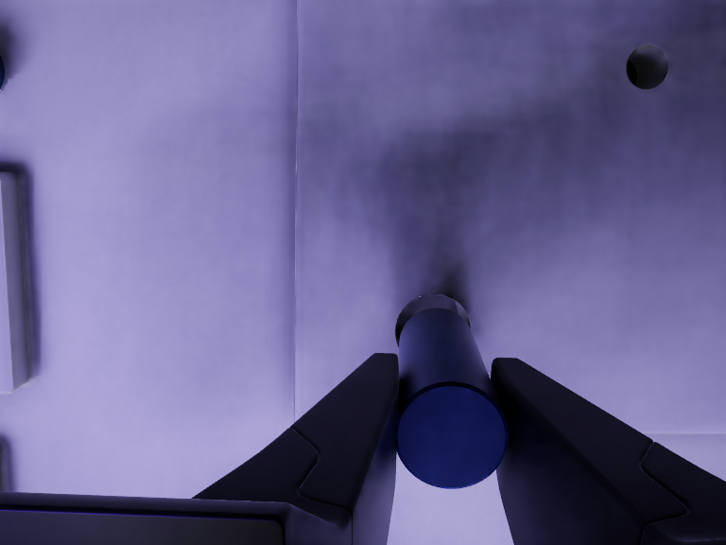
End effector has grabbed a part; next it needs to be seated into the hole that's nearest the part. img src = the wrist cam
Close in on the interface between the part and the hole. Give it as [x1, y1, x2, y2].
[340, 200, 590, 450]
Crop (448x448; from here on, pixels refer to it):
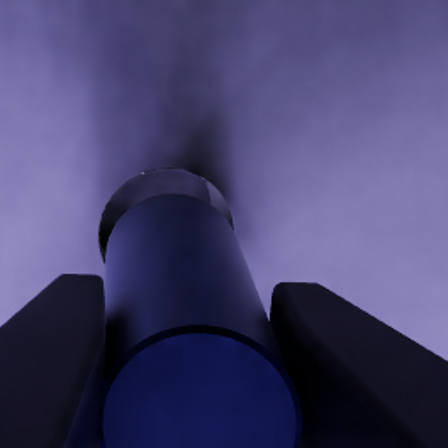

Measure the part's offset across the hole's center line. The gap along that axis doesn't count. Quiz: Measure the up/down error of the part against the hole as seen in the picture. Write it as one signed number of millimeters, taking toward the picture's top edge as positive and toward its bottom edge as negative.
-2 mm

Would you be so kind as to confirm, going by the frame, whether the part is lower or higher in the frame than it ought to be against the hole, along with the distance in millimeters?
Lower, 2 mm

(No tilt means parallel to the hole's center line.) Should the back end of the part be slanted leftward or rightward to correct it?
It should be slanted rightward.
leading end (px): (172, 257)
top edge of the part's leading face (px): (173, 192)
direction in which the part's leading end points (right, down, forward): [0.07, -0.16, 0.99]
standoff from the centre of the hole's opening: 5 mm
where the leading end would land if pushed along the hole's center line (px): (166, 247)
